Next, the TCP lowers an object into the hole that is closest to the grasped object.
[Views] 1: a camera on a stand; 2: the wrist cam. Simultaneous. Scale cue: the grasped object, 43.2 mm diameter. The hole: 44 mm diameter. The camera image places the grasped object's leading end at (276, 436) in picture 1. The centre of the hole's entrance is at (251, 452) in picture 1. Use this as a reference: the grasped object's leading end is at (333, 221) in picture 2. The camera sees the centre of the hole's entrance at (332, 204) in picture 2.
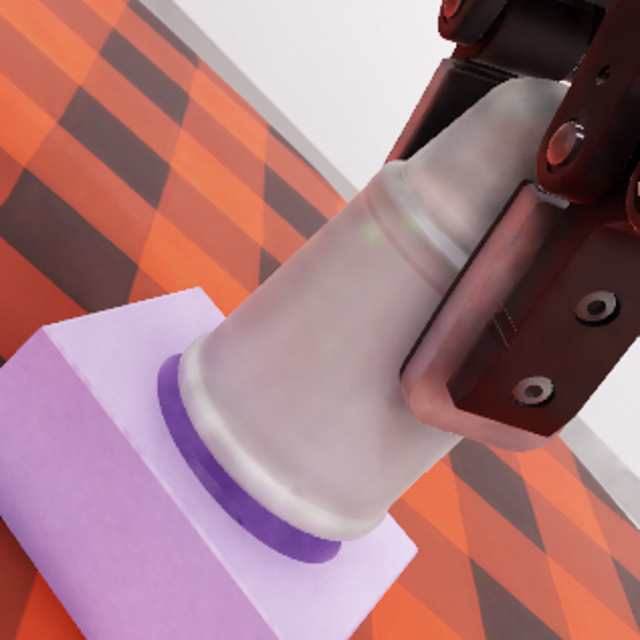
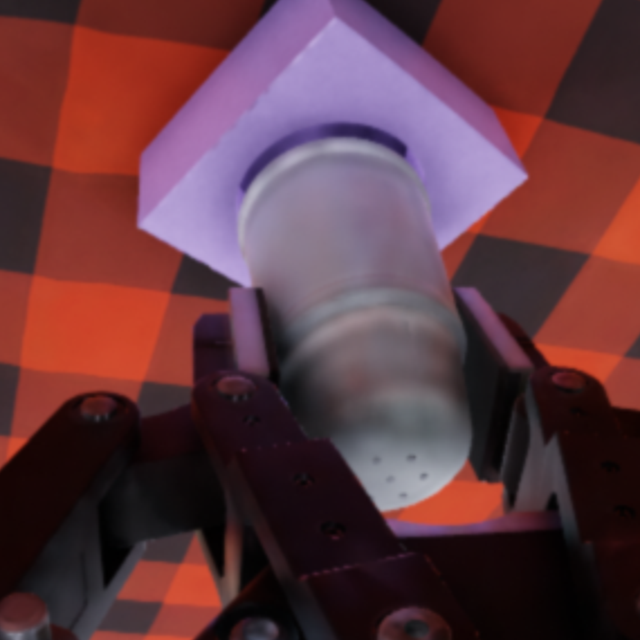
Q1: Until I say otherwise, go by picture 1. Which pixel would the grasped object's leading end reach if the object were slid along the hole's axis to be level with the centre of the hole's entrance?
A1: (253, 455)

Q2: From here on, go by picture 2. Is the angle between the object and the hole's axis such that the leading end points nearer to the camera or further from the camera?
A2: Further

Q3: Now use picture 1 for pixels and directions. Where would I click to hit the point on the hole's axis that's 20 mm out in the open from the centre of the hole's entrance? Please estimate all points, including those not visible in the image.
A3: (335, 384)

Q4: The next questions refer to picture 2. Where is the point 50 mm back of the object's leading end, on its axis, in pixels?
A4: (370, 379)

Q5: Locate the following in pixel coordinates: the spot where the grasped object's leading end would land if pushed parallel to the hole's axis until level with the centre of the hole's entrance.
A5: (330, 205)

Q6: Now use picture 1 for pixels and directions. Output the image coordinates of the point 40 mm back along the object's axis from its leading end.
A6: (443, 279)

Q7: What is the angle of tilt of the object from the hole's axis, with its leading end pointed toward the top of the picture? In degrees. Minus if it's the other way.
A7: -4

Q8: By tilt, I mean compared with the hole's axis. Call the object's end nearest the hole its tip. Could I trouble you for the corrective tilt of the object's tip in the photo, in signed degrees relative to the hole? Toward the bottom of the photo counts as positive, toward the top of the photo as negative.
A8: -4°
